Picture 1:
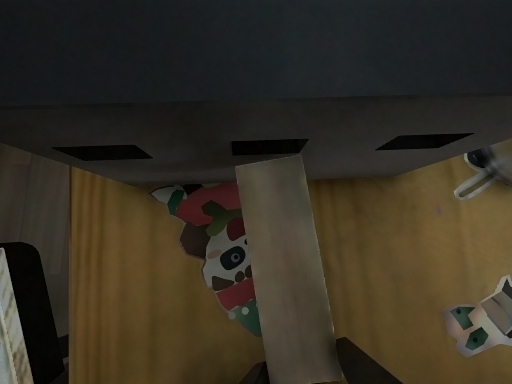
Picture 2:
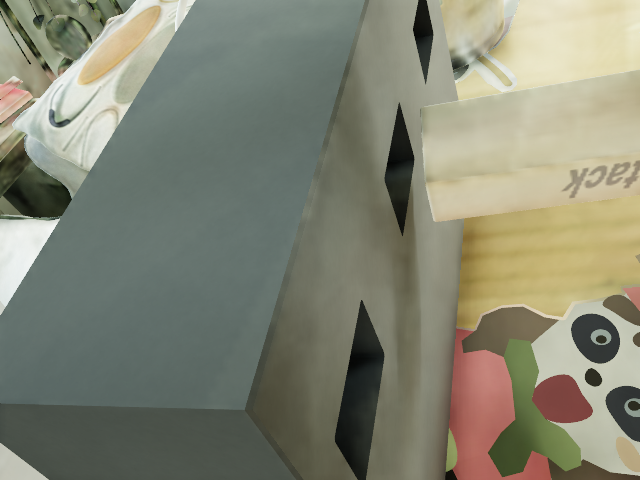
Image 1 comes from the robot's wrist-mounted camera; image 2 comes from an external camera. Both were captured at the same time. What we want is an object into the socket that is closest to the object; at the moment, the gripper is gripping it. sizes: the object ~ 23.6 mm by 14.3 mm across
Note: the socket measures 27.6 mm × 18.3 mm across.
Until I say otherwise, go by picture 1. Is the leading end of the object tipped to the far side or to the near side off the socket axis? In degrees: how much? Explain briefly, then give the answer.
Leading end at [268, 163]
50 mm back along its center line: [292, 299]
If it were straight, that would be at [275, 303]
The difference has a component of 2.2 px to the far side
At about 0.87 px/mm, that's 2.2 / 0.87 = 2.5 mm
Its tail end leans asin(2.5 / 50) = 3° that way, so its leading end points to the near side
Answer: 3° to the near side
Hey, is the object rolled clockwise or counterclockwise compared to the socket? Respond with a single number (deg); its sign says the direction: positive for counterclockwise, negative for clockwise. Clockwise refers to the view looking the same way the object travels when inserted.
7
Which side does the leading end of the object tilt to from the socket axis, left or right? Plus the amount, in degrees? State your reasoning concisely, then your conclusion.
Leading end at [268, 163]
50 mm back along its center line: [292, 299]
If it were straight, that would be at [275, 303]
The difference has a component of 16.5 px right
At about 2.84 px/mm, that's 16.5 / 2.84 = 5.8 mm
Its tail end leans asin(5.8 / 50) = 7° that way, so its leading end points left
Answer: 7° left
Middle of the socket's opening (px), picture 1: [267, 147]
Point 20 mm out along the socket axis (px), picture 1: [270, 200]
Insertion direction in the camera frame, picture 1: [-0.05, -0.99, 0.12]
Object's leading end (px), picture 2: [426, 164]
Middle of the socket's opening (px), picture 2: [400, 167]
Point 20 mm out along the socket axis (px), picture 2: [488, 158]
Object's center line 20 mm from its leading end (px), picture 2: [516, 150]
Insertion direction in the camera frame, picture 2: [-0.94, 0.06, 0.35]
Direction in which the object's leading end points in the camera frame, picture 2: [-0.96, 0.13, 0.24]
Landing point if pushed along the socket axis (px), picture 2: [400, 166]
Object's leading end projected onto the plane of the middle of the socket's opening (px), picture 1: [267, 147]
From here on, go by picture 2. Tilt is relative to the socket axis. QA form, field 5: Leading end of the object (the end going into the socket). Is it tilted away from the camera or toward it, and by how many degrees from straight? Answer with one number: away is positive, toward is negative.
-7°
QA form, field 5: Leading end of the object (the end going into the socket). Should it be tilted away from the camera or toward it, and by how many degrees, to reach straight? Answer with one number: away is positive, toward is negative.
7°
